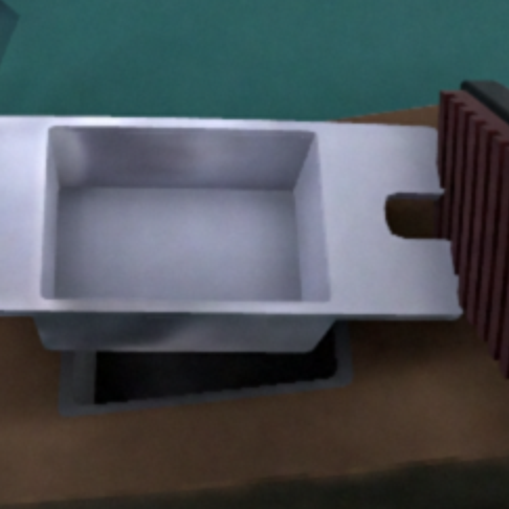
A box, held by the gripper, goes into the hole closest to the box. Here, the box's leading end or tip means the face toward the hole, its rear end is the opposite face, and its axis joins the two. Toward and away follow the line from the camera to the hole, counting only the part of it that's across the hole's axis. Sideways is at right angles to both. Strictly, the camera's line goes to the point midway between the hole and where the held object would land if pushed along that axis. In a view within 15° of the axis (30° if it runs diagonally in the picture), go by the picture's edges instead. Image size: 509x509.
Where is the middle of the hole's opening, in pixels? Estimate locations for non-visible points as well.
(200, 307)

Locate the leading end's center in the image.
(177, 266)

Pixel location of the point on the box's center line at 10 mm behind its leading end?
(182, 229)

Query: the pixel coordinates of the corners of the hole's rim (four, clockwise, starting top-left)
(80, 246), (323, 211), (337, 377), (71, 406)

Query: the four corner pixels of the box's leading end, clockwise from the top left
(48, 184), (301, 188), (314, 354), (41, 352)

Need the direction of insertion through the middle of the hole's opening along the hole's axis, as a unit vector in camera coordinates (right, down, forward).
[0.28, 0.49, 0.83]

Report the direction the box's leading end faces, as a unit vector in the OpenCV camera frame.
[-0.03, 0.39, 0.92]

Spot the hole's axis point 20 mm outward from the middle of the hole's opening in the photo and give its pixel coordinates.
(160, 223)

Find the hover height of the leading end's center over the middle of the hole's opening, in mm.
11.1

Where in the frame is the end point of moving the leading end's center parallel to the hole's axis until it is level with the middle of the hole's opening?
(198, 310)

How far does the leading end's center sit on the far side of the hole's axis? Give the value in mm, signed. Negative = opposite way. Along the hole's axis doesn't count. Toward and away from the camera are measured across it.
-0.3

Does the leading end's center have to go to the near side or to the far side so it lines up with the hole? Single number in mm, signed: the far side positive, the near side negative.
0.3

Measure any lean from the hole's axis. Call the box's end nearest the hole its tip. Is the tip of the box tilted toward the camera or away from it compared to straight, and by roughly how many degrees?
Away from the camera, 13°

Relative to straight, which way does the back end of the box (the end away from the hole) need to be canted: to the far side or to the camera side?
Far side

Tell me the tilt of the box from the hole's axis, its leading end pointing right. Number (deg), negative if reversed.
-14

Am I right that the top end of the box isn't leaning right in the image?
No
